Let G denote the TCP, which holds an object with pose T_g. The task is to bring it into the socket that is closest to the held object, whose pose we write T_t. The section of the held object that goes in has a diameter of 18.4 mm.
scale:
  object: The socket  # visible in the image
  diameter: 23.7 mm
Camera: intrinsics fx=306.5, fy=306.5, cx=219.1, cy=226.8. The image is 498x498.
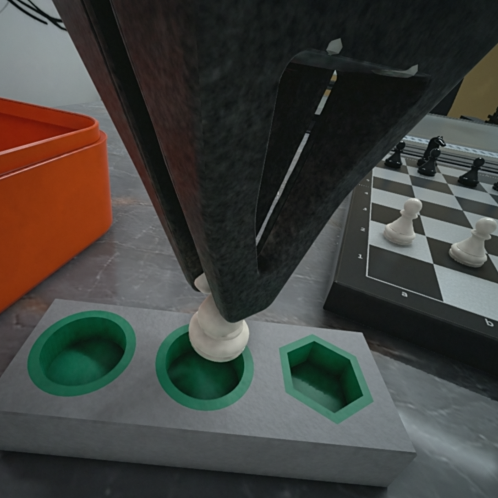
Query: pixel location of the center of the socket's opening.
[205, 360]
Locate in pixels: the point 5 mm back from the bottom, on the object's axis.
[219, 327]
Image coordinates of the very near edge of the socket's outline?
[198, 399]
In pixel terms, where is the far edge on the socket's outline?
[210, 329]
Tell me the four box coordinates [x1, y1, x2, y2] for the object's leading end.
[188, 317, 244, 363]
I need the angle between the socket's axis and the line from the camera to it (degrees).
36
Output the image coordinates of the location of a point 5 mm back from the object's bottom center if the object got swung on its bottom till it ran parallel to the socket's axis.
[218, 327]
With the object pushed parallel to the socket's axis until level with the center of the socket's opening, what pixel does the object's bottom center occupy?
[215, 345]
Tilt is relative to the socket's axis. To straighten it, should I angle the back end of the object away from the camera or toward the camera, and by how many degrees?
Toward the camera, 3 degrees
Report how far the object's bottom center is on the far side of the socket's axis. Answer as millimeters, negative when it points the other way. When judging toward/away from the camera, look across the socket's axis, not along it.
+5.9
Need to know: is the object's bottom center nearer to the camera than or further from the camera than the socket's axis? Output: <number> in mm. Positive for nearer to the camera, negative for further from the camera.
-5.9
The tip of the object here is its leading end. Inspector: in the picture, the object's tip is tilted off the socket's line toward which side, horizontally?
Left
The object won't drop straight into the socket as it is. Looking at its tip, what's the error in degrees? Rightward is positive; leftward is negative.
-3°
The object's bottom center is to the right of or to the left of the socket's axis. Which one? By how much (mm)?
2.5 mm right
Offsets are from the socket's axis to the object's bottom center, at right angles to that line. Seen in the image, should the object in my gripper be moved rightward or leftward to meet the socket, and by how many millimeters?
Leftward, 2.5 mm
